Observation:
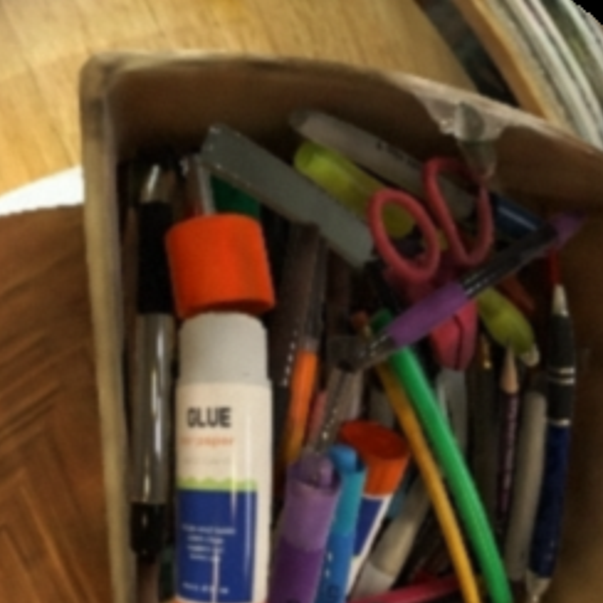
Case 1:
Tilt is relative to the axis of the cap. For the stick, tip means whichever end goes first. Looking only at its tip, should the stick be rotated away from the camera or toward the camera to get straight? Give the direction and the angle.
Toward the camera, 5°
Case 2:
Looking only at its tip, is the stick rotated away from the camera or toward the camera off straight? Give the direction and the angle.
Away from the camera, 5°
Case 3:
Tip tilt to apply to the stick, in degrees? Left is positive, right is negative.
+6°
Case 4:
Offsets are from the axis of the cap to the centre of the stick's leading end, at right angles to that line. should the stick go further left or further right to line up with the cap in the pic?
further right
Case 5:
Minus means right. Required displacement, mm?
-1.9 mm
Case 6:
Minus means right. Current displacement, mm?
1.9 mm
